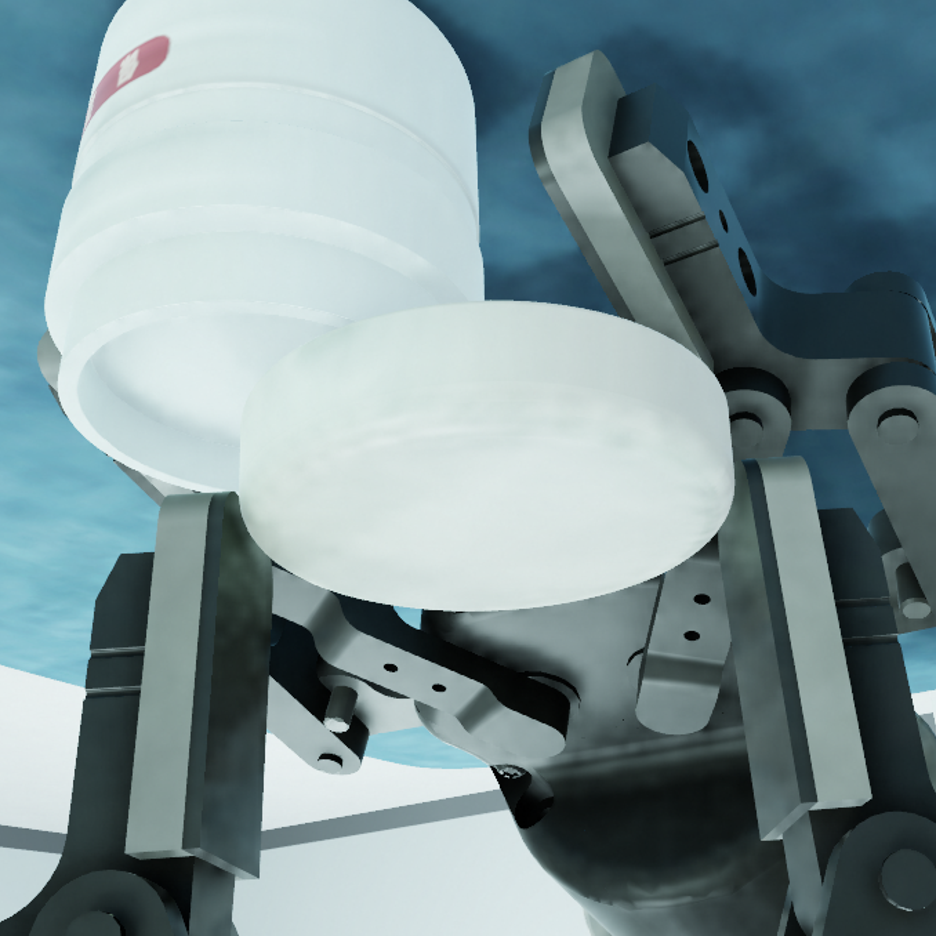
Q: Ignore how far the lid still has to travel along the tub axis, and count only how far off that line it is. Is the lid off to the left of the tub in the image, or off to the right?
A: It's off to the right.
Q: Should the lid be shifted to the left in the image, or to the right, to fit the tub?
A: It should be shifted to the left.
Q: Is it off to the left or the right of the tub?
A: right
